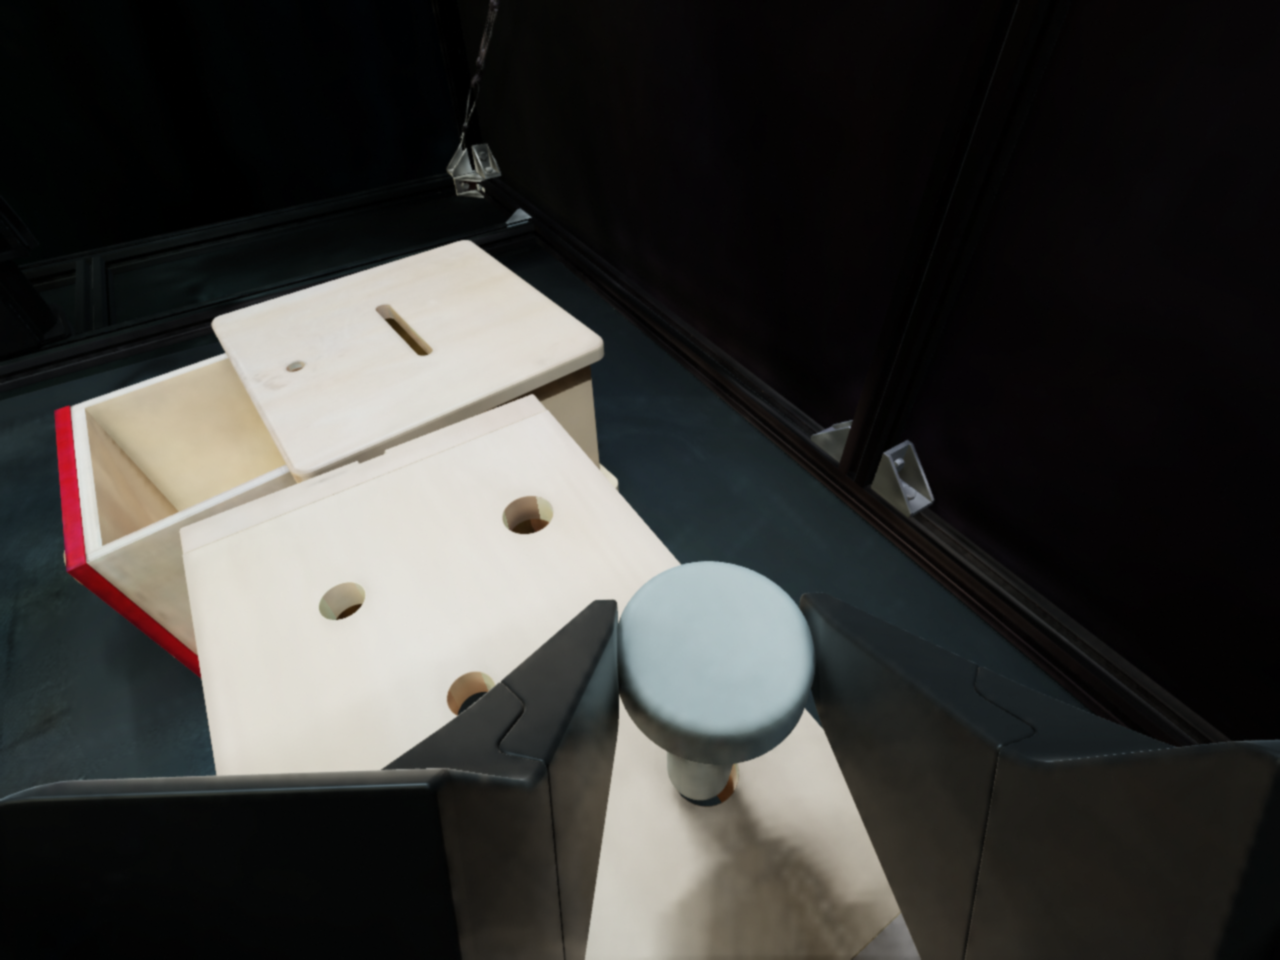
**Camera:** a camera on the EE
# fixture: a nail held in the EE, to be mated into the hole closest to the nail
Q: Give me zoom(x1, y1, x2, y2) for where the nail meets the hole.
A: zoom(580, 650, 820, 890)
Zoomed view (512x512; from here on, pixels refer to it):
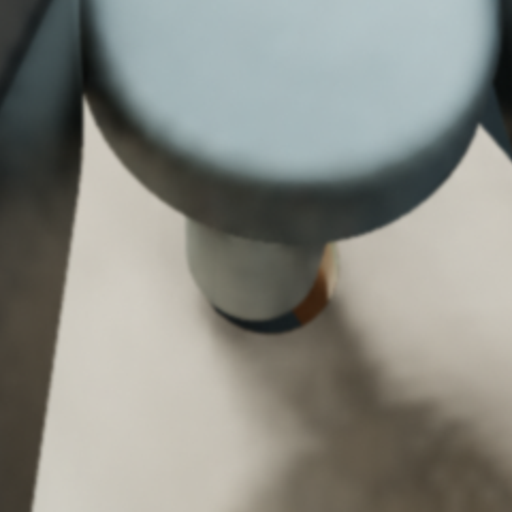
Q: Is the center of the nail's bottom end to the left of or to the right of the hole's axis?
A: Left
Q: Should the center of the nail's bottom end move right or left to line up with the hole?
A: Right
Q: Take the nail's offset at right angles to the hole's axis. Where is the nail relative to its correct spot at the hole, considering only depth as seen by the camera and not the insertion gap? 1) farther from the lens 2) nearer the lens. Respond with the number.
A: 2
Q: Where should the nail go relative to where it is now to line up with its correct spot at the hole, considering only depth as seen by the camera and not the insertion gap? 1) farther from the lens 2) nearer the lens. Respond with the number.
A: 1
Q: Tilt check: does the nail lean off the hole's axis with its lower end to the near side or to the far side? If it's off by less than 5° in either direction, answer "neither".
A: neither
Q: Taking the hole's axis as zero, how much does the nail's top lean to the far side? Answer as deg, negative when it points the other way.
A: 1.0
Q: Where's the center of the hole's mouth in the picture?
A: (265, 254)
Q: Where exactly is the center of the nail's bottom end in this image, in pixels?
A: (252, 250)
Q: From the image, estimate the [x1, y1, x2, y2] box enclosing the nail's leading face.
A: [185, 183, 319, 322]
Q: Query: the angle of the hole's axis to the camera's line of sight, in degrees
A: 19.7°
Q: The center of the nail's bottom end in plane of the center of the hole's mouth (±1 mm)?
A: No
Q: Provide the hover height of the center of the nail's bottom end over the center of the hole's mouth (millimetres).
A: 5.3 mm
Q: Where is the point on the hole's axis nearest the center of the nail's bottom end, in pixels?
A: (268, 236)
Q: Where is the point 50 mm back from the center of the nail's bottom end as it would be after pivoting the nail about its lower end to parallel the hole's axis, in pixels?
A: (286, 17)
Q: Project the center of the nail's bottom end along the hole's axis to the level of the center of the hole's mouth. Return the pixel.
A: (249, 268)
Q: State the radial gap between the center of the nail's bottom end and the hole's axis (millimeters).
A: 2.3 mm
